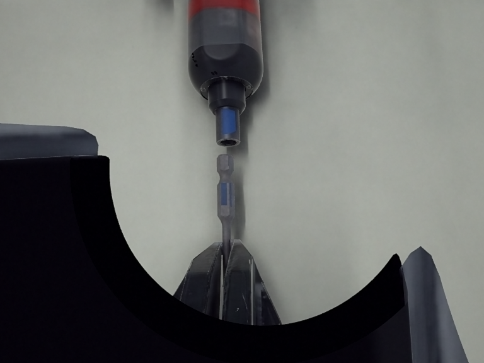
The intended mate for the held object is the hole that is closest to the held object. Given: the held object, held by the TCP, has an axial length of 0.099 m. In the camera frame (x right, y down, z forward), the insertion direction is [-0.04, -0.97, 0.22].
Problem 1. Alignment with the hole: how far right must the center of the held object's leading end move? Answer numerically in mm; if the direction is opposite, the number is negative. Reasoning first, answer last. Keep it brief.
Leading end at [224, 155], hole at [228, 142]
Gap along the axis ≈ 6.2 mm
Pushed straight in, it lands at [224, 141]
Its miss has a component of 3.8 px left
Scale that way ≈ 2.34 px/mm
Offset = 3.8 / 2.34 = 1.6 mm
=> 1.6

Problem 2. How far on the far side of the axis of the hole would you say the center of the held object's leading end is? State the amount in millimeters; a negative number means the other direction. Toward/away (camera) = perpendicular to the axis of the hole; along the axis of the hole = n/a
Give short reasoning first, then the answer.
Leading end at [224, 155], hole at [228, 142]
Gap along the axis ≈ 6.2 mm
Pushed straight in, it lands at [224, 141]
Its miss has a component of 1.5 px to the near side
Scale that way ≈ 0.82 px/mm
Offset = 1.5 / 0.82 = 1.8 mm
=> -1.8
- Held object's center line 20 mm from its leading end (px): [225, 202]
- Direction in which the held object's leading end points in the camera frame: [-0.03, -0.98, 0.21]
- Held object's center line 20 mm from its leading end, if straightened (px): [226, 202]
